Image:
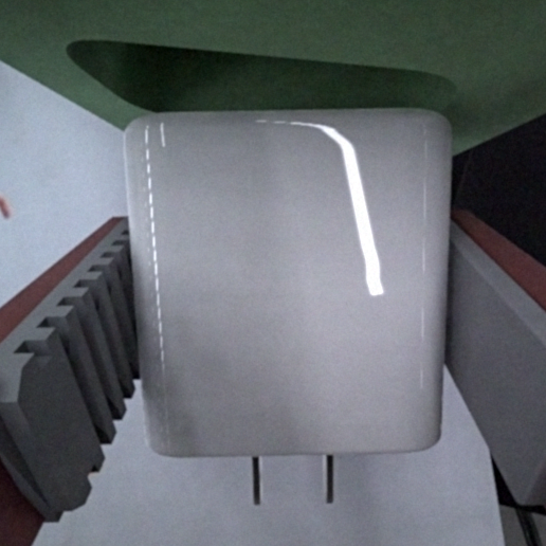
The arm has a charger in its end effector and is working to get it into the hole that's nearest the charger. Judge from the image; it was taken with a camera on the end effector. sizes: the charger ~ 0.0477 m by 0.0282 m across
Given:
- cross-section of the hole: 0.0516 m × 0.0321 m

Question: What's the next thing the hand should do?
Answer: Tilt the charger's back end 7° to the left, pivoting on its leading end. Move the charger 4 mm to the left and 3 mm toward the viewer. Then guide it straight in.
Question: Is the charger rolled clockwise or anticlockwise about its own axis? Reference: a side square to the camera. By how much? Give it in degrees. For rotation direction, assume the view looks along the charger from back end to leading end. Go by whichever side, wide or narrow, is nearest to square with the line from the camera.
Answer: 1° clockwise
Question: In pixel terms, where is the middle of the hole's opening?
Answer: [267, 99]
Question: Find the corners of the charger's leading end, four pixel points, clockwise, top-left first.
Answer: [106, 107], [469, 101], [405, 148], [167, 152]
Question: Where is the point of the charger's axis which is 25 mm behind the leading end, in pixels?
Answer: [289, 285]
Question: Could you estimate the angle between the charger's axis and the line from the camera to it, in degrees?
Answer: 76
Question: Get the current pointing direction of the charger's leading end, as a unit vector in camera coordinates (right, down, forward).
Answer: [-0.02, -0.99, -0.14]
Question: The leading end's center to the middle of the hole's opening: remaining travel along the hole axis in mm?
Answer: 4 mm
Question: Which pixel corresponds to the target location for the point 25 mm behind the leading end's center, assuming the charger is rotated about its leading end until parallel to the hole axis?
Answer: [273, 284]
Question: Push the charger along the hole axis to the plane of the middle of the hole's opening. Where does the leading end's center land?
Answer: [289, 107]
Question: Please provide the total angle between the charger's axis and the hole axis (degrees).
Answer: 7
